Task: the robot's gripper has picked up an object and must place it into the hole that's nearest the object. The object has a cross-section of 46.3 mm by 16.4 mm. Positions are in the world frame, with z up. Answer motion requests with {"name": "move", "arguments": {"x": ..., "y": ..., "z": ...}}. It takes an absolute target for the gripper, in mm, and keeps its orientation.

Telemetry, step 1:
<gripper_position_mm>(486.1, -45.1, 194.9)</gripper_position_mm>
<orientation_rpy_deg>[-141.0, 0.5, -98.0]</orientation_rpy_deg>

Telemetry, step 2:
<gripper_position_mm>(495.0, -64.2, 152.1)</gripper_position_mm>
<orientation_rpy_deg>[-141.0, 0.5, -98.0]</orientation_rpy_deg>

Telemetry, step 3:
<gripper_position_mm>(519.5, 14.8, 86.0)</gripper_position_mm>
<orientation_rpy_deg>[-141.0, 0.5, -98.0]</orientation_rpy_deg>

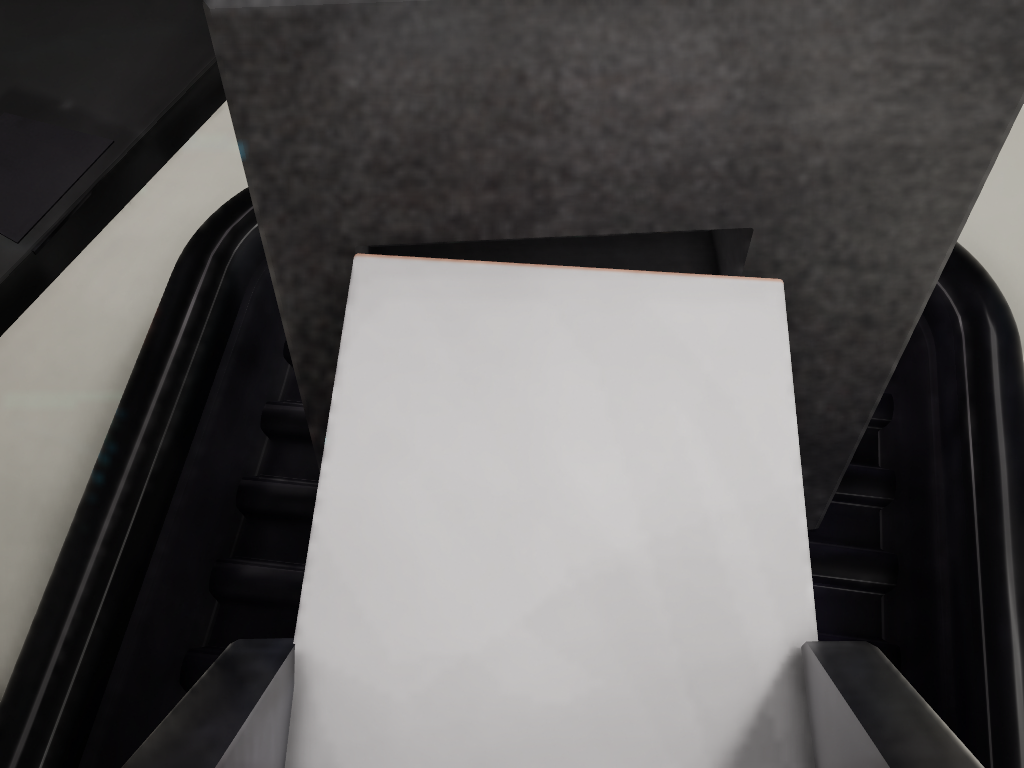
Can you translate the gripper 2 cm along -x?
{"name": "move", "arguments": {"x": 499.5, "y": 14.8, "z": 86.0}}
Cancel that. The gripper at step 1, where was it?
(486.1, -45.1, 194.9)
